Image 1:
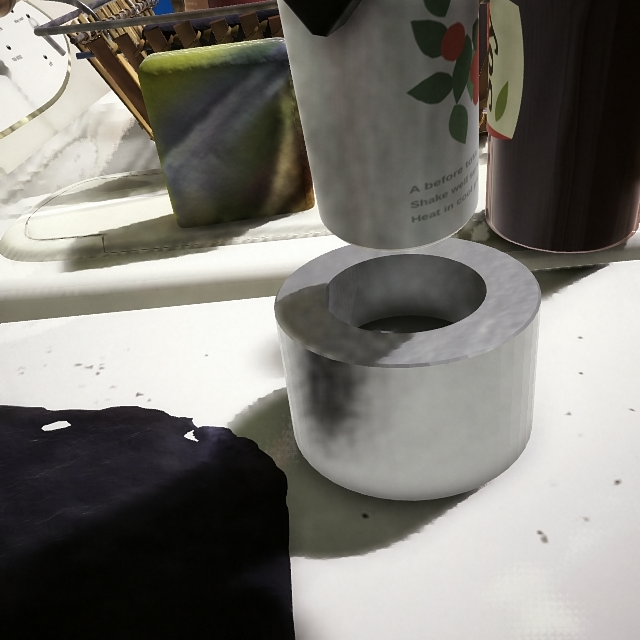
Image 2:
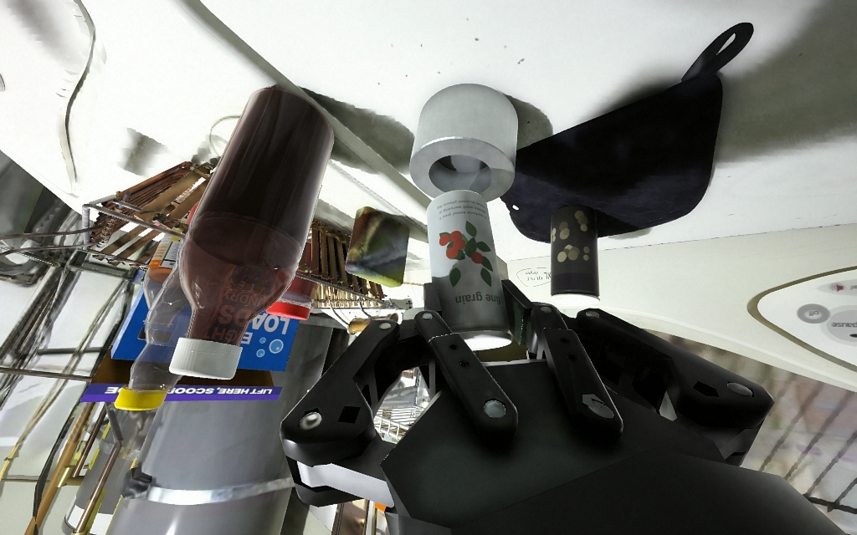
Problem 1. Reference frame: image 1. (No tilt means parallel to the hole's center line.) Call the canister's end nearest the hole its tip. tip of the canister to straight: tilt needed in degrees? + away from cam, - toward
-13°
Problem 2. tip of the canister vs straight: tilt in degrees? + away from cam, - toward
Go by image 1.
+13°
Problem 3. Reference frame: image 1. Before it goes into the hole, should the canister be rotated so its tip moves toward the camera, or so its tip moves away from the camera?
It should be rotated so its tip moves toward the camera.
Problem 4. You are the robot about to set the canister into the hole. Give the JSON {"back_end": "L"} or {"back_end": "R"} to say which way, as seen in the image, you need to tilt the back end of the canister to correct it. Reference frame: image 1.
{"back_end": "R"}
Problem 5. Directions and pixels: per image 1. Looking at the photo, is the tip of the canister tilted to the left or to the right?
To the right.
